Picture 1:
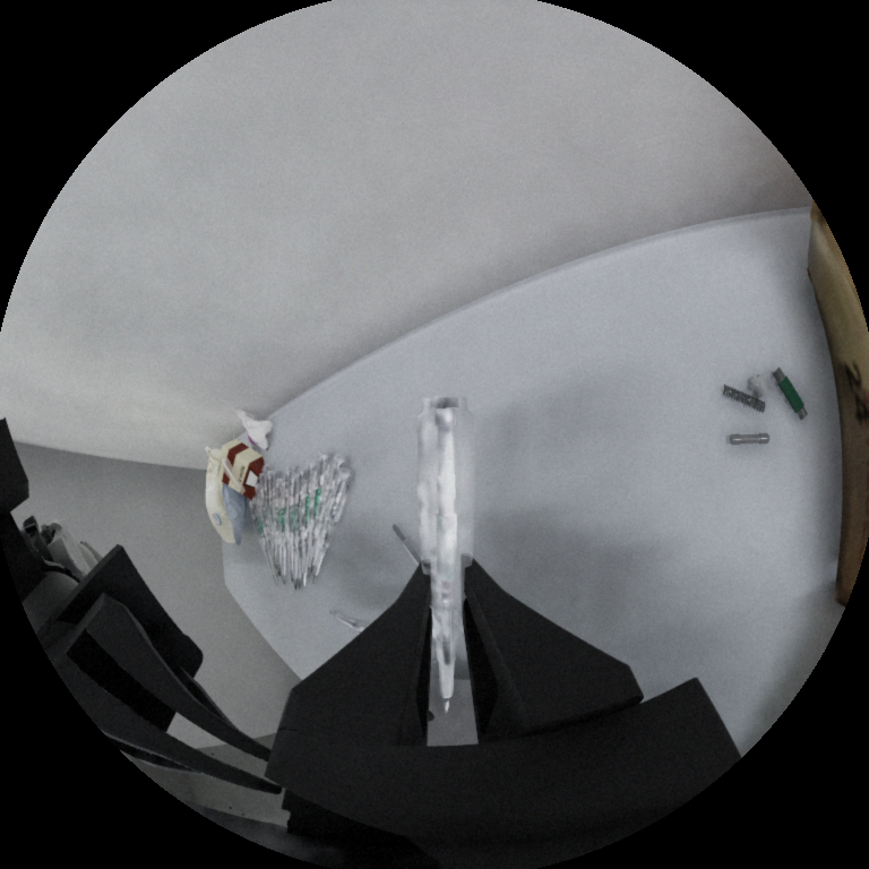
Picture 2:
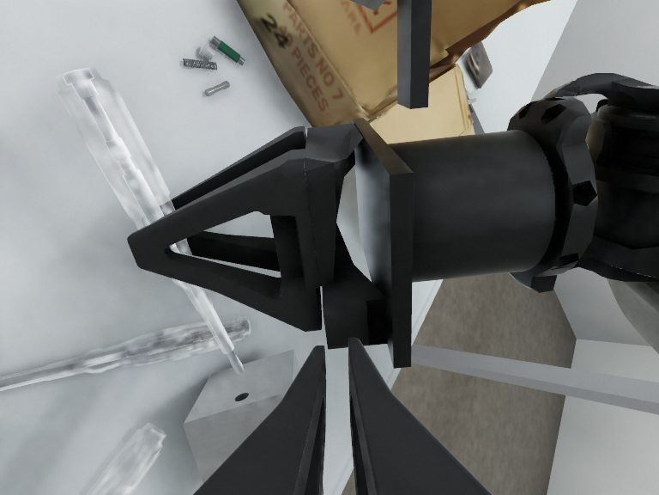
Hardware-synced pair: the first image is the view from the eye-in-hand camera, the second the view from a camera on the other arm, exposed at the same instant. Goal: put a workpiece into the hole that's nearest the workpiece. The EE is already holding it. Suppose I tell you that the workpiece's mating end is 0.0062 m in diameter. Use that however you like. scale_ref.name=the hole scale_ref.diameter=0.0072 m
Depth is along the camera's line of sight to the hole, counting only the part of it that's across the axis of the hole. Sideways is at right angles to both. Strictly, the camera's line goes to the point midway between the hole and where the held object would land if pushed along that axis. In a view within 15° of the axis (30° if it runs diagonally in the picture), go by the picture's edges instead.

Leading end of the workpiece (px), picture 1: (446, 710)
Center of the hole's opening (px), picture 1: (427, 715)
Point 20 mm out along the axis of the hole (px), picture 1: (440, 697)
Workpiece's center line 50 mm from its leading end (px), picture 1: (446, 649)
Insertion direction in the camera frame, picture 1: [-0.32, 0.94, 0.13]
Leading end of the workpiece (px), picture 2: (241, 372)
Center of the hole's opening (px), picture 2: (241, 397)
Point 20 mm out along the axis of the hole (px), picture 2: (229, 360)
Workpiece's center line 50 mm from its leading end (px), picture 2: (199, 297)
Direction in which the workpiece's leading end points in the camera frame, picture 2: [0.27, 0.85, 0.45]
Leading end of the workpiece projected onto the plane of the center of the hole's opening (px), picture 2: (246, 389)
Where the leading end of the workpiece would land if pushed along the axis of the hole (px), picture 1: (439, 718)

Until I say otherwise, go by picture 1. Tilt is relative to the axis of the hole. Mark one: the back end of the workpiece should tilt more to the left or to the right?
right

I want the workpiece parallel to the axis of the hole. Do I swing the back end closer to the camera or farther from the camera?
Farther
